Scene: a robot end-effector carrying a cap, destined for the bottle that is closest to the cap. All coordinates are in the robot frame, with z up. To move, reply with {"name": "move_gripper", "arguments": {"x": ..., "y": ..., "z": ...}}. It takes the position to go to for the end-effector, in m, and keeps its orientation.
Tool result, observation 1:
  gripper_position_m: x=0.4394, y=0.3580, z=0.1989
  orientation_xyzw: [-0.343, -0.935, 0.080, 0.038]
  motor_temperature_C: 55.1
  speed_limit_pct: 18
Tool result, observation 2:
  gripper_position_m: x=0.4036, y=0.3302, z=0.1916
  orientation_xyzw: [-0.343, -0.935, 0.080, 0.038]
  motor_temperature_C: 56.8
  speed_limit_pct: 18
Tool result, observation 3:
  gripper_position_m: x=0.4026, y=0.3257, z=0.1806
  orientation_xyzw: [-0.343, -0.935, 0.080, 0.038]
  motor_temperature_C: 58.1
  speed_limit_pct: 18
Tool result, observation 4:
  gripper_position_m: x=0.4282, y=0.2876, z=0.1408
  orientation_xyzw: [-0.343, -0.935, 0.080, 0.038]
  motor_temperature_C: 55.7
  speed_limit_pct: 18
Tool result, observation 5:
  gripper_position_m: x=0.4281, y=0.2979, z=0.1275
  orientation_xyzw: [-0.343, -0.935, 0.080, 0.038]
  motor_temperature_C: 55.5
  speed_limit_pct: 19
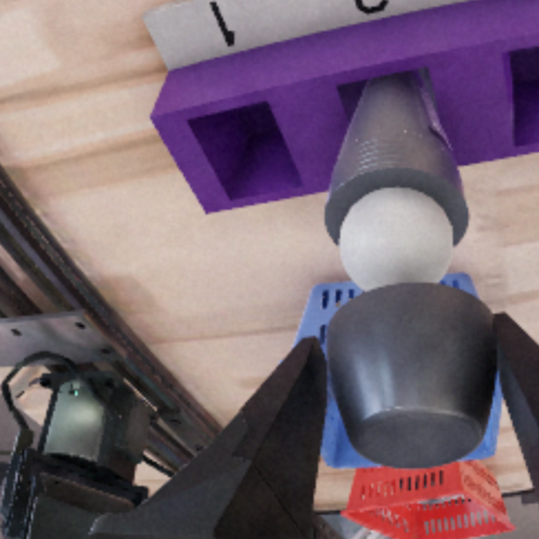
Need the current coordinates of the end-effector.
x=0.4281, y=0.2979, z=0.1275

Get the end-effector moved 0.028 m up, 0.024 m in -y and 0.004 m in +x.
{"name": "move_gripper", "arguments": {"x": 0.4321, "y": 0.2739, "z": 0.1555}}

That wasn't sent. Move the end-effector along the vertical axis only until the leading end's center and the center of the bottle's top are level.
{"name": "move_gripper", "arguments": {"x": 0.4281, "y": 0.2979, "z": 0.1108}}
